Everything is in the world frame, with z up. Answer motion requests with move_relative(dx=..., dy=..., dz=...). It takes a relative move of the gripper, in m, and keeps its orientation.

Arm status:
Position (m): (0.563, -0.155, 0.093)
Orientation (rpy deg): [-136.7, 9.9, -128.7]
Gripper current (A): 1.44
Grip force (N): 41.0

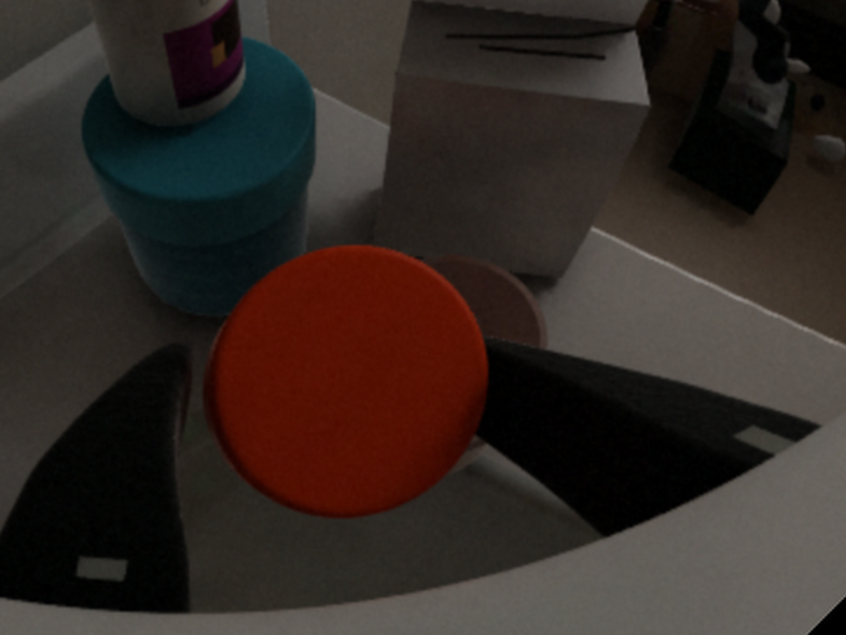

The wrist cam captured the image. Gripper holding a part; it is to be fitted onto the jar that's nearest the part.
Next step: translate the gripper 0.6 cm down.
move_relative(dx=0.000, dy=0.000, dz=-0.006)

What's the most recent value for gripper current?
1.44 A
